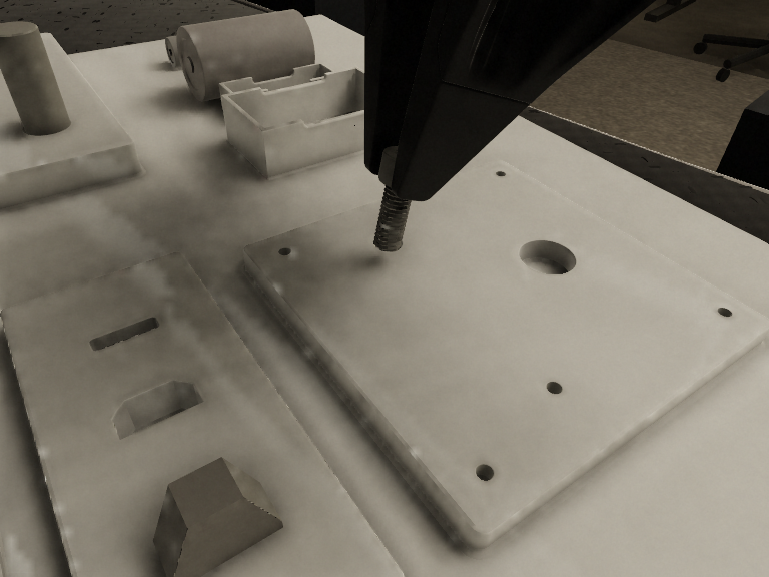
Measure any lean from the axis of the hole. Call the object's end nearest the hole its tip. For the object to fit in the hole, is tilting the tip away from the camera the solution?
Yes

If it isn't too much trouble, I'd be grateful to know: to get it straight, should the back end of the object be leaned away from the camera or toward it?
Toward

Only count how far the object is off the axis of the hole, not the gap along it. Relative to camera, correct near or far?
Far

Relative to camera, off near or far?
Near

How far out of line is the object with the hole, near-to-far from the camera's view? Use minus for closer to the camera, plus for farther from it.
-9 mm

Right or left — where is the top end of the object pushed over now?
It is pushed over to the right.
